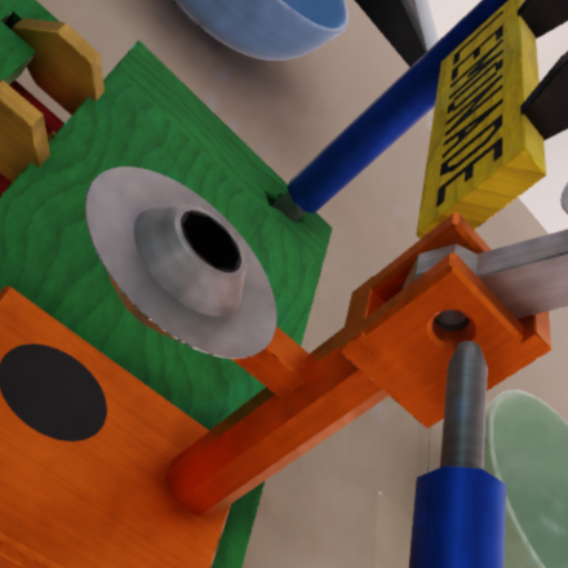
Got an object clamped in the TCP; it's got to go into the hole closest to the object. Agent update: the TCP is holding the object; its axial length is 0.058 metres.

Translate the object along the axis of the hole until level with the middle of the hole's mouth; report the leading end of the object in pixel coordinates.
(470, 302)
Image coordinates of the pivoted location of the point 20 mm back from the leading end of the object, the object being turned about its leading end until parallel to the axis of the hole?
(463, 438)
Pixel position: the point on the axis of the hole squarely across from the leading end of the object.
(447, 374)
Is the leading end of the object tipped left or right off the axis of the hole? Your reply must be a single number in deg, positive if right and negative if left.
0
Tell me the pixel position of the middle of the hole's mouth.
(451, 329)
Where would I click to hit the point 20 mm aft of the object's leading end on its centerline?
(462, 460)
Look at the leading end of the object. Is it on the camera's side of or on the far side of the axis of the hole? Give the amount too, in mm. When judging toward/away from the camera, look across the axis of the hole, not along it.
5.4 mm to the camera's side
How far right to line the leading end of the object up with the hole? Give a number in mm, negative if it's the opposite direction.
-2.9
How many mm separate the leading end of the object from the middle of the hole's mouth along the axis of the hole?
11.9 mm
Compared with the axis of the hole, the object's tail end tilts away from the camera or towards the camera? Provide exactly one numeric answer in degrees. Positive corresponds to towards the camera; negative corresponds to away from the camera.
-14
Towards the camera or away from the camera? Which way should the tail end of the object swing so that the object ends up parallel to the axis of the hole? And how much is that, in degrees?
14° towards
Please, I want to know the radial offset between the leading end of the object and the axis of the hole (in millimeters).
6.1
